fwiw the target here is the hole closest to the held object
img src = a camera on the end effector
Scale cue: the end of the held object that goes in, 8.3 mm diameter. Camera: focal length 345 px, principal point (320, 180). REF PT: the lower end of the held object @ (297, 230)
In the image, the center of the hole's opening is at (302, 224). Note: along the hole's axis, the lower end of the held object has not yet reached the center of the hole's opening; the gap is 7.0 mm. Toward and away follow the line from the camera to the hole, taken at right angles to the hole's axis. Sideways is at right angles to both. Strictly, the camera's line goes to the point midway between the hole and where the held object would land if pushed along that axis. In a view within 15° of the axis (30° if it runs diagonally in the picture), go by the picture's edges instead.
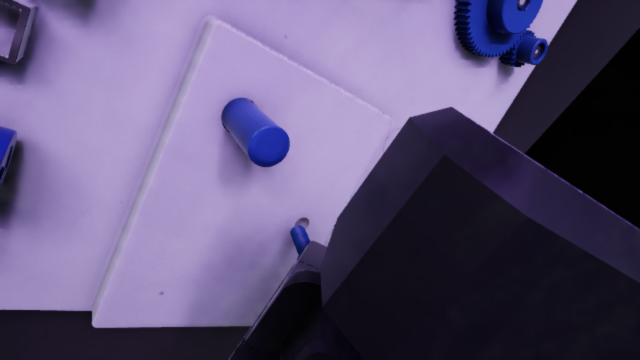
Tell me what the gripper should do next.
Swing the held object's back end 9 degrees right, pivoting on its leading end. Shift the held object 4.1 mm right and 5.2 mm farther from the camera. Then slide it straight in.
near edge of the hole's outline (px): (298, 219)
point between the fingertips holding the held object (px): (310, 254)
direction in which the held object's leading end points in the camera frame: [-0.34, -0.54, 0.77]
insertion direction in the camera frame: [-0.47, -0.44, 0.76]
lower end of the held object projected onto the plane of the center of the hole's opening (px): (292, 223)
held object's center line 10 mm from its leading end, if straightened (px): (305, 241)
